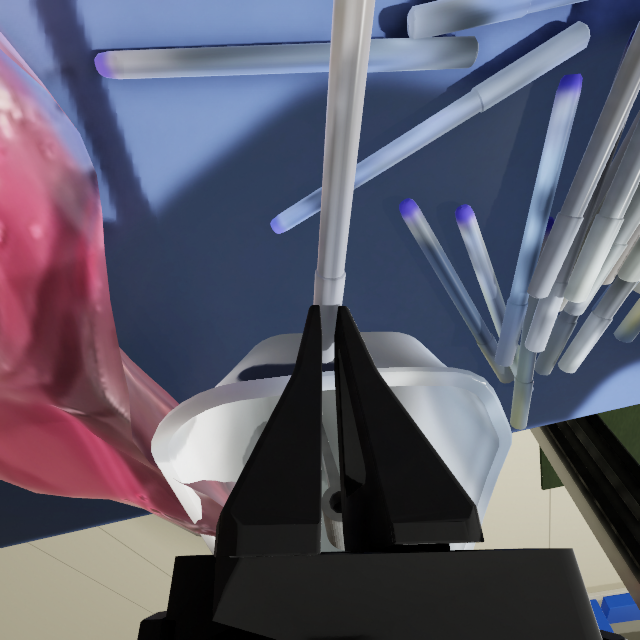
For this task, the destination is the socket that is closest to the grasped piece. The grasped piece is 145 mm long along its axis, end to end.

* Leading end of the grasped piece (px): (323, 356)
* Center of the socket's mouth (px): (340, 501)
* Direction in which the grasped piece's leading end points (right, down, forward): [-0.05, 0.76, 0.65]
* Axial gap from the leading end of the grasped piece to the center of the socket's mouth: 109.2 mm
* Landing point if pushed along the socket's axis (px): (340, 497)
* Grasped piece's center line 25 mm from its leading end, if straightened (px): (316, 306)
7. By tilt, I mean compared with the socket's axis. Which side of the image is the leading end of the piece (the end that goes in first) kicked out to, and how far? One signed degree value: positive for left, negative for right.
8°
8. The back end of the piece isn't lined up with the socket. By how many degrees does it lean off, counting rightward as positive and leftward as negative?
+8°
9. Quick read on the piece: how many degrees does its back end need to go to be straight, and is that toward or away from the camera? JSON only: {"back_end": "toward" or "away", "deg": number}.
{"back_end": "away", "deg": 6}
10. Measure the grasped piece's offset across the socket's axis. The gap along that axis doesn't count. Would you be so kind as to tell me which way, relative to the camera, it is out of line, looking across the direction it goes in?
Away from the camera
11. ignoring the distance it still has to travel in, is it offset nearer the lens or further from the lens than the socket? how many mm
further from the lens, 2.4 mm
